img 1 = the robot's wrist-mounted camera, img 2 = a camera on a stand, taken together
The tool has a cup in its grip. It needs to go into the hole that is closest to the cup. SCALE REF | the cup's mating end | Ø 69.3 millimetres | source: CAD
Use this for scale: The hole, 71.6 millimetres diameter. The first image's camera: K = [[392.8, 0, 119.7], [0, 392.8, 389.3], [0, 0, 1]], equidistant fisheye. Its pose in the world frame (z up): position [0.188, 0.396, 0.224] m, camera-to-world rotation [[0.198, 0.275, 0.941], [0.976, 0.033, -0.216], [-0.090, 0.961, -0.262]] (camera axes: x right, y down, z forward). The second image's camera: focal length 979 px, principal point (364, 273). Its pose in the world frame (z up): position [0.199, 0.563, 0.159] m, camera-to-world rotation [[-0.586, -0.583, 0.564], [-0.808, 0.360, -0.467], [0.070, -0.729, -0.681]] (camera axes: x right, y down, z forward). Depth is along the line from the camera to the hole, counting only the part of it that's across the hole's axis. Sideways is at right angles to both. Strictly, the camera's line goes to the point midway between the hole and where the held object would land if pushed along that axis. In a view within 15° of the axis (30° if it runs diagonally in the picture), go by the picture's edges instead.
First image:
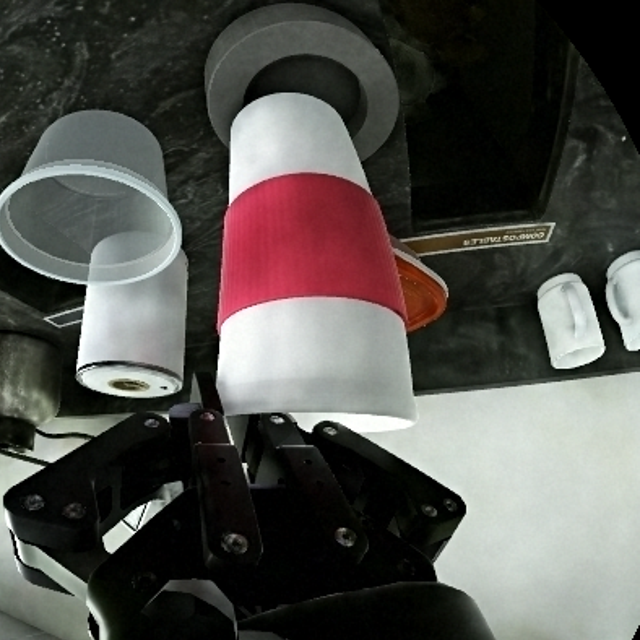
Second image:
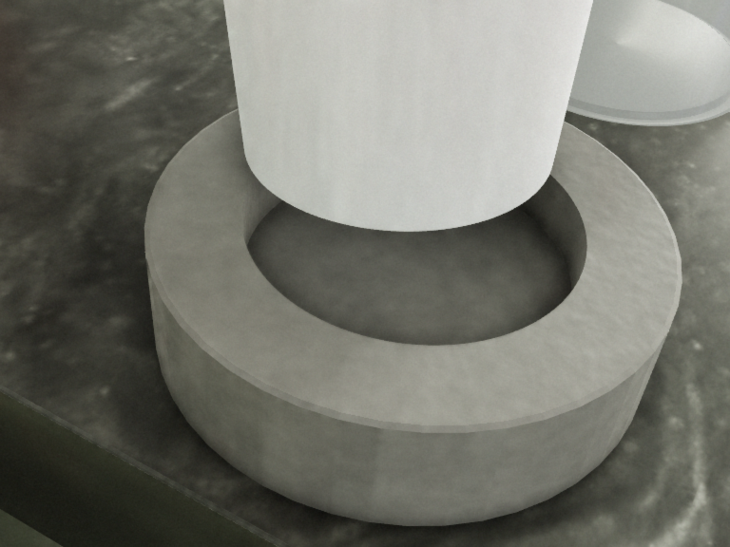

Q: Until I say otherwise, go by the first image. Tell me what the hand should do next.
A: Swing the cup's back end 3.4 degrees right and 5.2 degrees to the near side, pivoting on its leading end. Move the cup 15.3 mm right and 13.5 mm to the near side. Then push it straight in.
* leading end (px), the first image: (288, 136)
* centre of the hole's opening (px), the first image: (306, 109)
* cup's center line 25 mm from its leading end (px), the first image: (294, 166)
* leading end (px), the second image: (398, 145)
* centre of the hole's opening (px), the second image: (414, 218)
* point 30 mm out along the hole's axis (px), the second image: (431, 95)
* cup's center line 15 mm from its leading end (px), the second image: (401, 83)
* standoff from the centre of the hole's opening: 3.9 mm
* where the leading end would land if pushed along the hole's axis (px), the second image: (396, 159)
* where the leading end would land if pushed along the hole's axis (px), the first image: (287, 132)
